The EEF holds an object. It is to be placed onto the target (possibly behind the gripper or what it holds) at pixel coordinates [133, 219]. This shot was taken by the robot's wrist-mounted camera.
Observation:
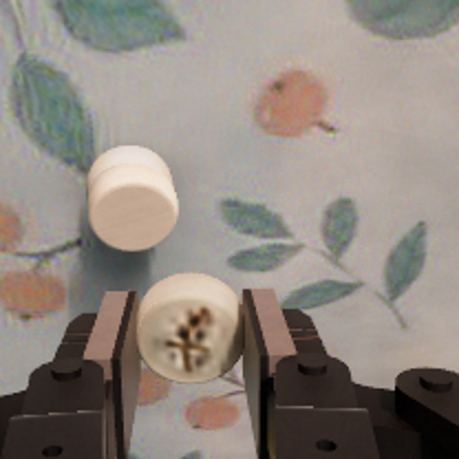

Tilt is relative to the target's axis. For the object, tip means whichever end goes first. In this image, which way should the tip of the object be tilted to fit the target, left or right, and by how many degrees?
Left, 5 degrees
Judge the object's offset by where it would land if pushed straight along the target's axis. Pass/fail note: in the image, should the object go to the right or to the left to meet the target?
To the left
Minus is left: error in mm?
11.9 mm
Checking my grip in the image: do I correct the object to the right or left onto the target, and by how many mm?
Left, 11.9 mm
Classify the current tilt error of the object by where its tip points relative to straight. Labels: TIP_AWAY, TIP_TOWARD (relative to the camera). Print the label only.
TIP_AWAY
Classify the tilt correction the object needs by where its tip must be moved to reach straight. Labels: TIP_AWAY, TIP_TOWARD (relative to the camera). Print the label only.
TIP_TOWARD
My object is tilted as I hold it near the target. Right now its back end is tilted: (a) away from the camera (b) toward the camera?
b
